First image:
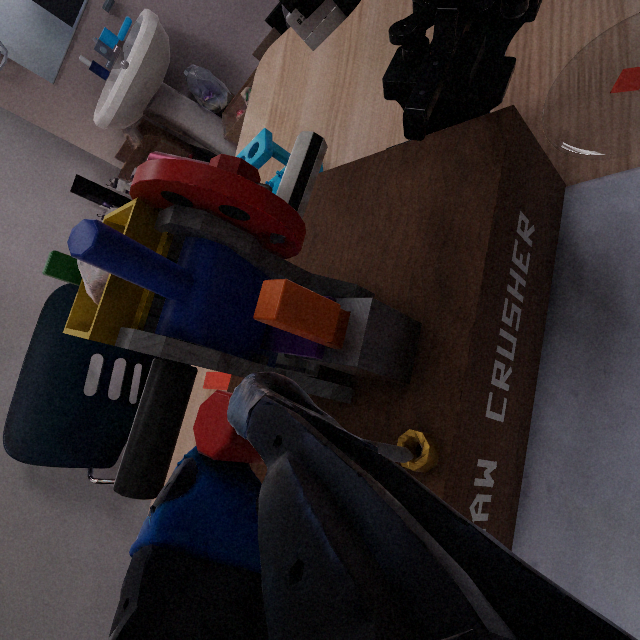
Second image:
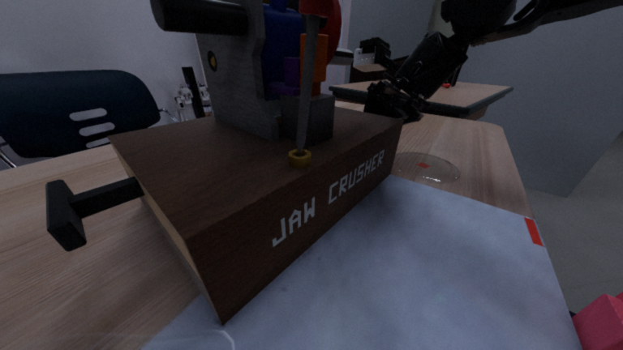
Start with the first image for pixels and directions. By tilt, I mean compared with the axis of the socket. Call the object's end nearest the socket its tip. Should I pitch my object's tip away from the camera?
No.
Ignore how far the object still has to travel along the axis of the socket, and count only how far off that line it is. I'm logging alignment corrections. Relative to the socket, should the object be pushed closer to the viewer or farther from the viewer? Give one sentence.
It should be pushed farther from the viewer.
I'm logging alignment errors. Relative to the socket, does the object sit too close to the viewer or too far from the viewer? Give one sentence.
It sits too close to the viewer.
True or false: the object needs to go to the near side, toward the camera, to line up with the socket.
False
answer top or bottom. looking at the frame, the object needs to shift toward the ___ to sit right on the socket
top
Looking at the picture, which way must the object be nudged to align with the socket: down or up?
Up
